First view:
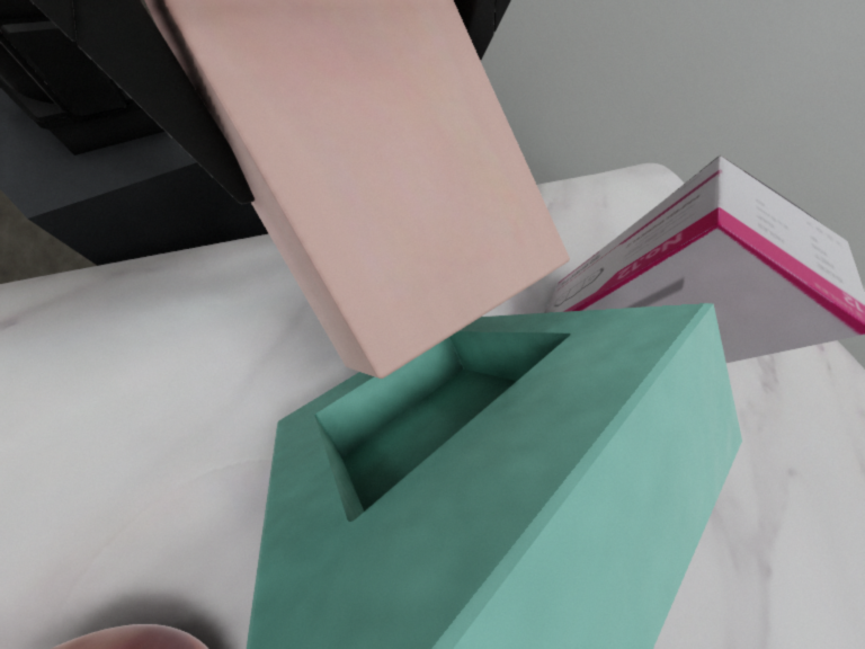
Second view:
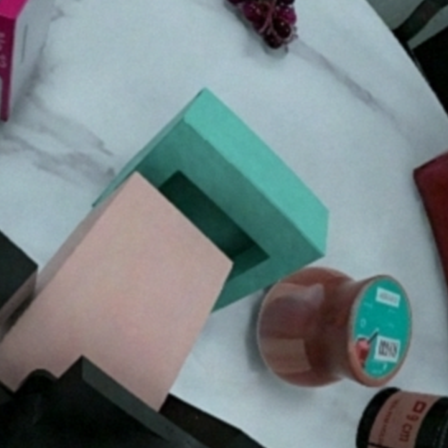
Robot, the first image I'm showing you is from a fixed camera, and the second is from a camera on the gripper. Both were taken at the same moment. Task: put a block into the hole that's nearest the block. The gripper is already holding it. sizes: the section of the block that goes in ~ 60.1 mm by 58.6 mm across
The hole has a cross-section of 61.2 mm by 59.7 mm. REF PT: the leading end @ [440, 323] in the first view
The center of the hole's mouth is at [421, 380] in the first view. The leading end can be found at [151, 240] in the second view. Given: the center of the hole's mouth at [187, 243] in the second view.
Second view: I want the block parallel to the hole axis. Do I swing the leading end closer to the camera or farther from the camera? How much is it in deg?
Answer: Farther, 7°
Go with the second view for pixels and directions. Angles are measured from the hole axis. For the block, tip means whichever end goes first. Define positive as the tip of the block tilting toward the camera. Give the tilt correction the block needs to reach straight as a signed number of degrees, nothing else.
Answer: -7
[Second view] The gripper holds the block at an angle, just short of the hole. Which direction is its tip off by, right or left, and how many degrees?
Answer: Right, 2 degrees
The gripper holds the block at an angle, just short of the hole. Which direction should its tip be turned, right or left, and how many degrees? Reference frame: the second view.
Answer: Left, 2 degrees
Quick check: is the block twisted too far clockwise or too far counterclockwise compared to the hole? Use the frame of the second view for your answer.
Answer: clockwise
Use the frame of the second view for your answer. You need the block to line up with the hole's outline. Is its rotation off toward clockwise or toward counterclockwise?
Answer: It's off toward clockwise.
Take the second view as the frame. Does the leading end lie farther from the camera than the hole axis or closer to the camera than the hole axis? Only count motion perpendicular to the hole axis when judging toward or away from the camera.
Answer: Closer
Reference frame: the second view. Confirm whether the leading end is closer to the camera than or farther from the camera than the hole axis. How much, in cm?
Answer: Closer, 0.16 cm
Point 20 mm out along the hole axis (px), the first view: [391, 321]
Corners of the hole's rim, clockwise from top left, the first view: [314, 414], [446, 331], [572, 333], [346, 528]
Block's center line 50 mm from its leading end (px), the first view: [364, 179]
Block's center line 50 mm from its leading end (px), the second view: [97, 322]
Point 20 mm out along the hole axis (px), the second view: [173, 271]
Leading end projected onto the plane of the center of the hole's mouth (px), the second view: [160, 226]
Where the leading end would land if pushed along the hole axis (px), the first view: [453, 353]
